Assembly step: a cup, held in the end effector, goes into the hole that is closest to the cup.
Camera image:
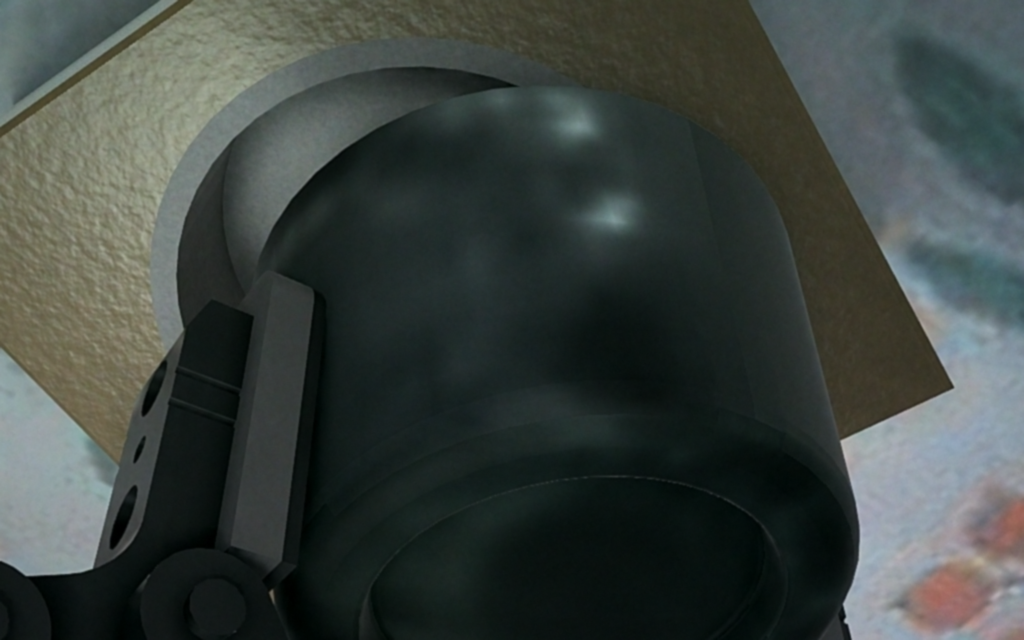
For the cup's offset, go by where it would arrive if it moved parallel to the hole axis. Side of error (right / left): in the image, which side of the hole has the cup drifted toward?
Right
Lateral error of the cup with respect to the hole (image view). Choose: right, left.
Right
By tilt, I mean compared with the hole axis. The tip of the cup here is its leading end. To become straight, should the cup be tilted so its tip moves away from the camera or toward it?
It should be tilted so its tip moves away from the camera.
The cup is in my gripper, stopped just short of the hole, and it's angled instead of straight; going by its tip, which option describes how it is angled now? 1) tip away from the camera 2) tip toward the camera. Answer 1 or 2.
2
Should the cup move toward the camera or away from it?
away
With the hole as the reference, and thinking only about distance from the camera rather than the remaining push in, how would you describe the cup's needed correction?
Further from the camera
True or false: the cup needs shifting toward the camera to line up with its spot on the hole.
False
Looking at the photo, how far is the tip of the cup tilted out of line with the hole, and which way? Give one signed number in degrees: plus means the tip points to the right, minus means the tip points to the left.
-9°
